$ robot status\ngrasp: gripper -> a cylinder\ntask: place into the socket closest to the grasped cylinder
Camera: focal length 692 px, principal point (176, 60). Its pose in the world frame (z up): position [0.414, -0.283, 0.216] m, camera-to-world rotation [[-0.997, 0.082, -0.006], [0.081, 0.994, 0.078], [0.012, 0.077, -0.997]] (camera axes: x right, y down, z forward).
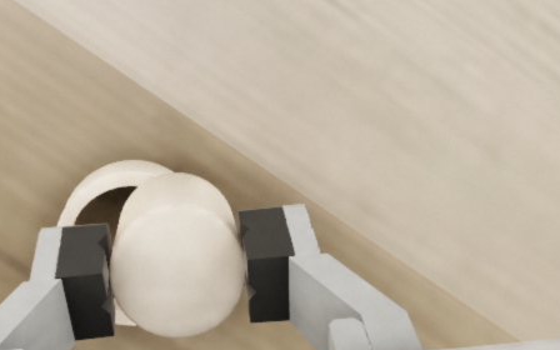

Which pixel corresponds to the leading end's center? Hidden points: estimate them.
(176, 228)
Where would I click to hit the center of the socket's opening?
(131, 249)
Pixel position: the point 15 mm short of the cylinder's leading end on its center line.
(177, 249)
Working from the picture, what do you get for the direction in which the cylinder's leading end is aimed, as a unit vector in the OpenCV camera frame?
[-0.01, -0.08, 1.00]
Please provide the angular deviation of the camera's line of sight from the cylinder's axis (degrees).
18.5
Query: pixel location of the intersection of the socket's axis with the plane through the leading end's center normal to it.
(130, 253)
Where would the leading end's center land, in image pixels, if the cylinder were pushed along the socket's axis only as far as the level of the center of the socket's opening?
(176, 224)
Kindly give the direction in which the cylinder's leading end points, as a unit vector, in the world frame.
[-0.01, -0.01, -1.00]
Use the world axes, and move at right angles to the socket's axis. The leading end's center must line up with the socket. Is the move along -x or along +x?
+x
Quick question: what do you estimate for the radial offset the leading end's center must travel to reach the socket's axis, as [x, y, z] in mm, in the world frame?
[12.2, 5.5, 0.0]
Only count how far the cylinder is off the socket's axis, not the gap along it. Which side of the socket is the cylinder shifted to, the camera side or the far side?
The camera side, 7 mm.
